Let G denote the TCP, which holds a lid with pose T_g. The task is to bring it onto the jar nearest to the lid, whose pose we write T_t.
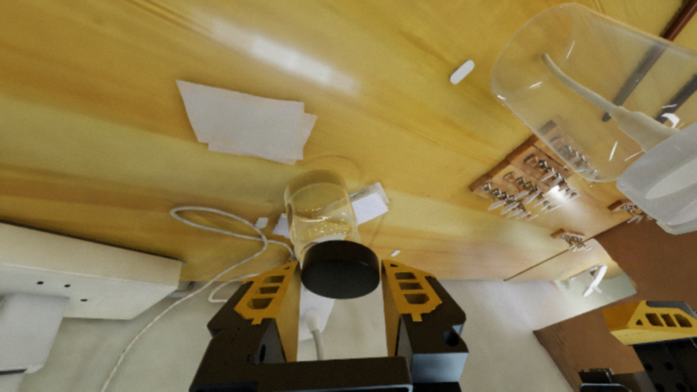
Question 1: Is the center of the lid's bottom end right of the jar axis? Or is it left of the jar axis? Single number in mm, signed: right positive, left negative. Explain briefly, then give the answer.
Leading end at x=341, y=262, jar at x=329, y=250
Gap along the axis ≈ 11.6 mm
Pushed straight on, it lands at x=337, y=246
Its miss has a component of 8.7 px right
Scale that way ≈ 1.48 px/mm
Offset = 8.7 / 1.48 = 5.9 mm
Answer: 5.9

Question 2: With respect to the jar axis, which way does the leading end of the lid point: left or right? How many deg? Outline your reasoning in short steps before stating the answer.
Leading end at x=341, y=262
10 mm back along its center line: x=340, y=276
If it were straight, that would be at x=344, y=276
The difference has a component of 4.1 px left
At about 1.61 px/mm, that's 4.1 / 1.61 = 2.5 mm
Its back end leans asin(2.5 / 10) = 14° that way, so its leading end points right
Answer: right, 14 degrees

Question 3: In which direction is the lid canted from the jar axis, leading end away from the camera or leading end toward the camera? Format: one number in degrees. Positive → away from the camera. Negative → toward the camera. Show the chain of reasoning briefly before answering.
Leading end at x=341, y=262
10 mm back along its center line: x=340, y=276
If it were straight, that would be at x=344, y=276
The difference has a component of 0.9 px toward the camera
At about 0.59 px/mm, that's 0.9 / 0.59 = 1.5 mm
Its back end leans asin(1.5 / 10) = 9° that way, so its leading end points away from the camera
Answer: 9

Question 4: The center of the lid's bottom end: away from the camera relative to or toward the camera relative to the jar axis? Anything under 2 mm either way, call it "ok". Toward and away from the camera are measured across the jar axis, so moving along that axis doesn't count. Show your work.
Leading end at x=341, y=262, jar at x=329, y=250
Gap along the axis ≈ 11.6 mm
Pushed straight on, it lands at x=337, y=246
Its miss has a component of 2.2 px toward the camera
Scale that way ≈ 0.67 px/mm
Offset = 2.2 / 0.67 = 3.3 mm
Answer: toward
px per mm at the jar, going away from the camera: 0.7
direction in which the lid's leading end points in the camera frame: [0.02, -0.70, 0.72]
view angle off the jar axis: 64 degrees
